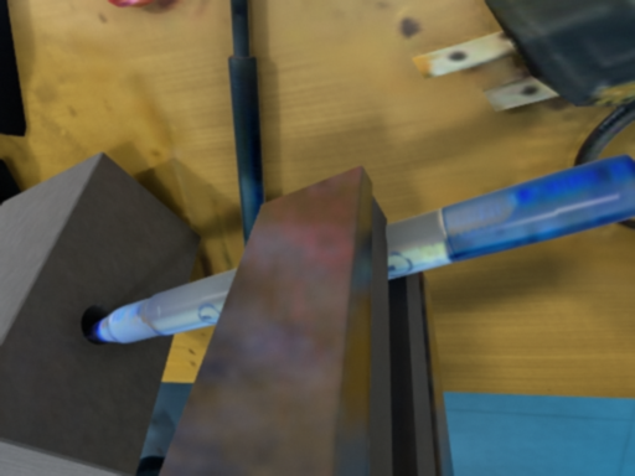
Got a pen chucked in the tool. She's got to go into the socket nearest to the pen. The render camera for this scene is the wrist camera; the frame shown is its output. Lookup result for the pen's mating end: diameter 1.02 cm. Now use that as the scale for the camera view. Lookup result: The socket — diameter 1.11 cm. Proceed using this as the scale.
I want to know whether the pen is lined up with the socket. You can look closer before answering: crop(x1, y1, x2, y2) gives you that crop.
crop(0, 270, 180, 450)
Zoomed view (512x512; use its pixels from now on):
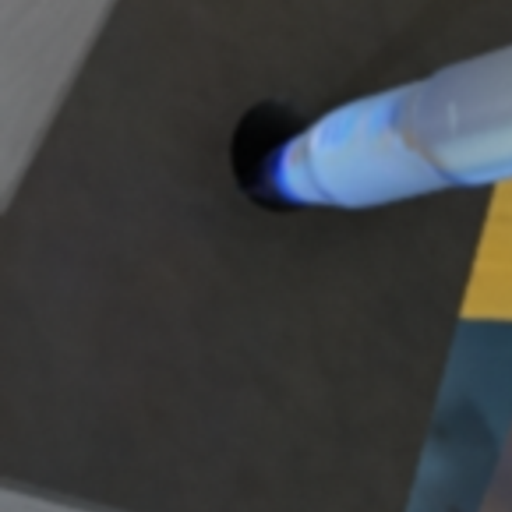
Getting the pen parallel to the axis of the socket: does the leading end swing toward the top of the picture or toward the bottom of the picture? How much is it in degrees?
0.2° up
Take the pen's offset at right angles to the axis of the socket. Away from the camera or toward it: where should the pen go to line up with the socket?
Away from it
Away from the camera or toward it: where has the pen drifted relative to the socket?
Toward it
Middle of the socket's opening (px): (284, 154)
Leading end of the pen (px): (239, 188)
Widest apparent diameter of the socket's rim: 117 px
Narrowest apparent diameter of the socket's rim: 102 px
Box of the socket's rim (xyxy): [230, 96, 333, 213]
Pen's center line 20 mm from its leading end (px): (392, 145)
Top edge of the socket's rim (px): (270, 97)
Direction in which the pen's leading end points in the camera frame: [-0.87, 0.27, 0.42]
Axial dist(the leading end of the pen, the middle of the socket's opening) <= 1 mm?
Yes
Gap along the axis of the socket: 0.6 mm
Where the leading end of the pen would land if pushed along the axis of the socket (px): (234, 189)
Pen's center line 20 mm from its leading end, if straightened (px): (395, 145)
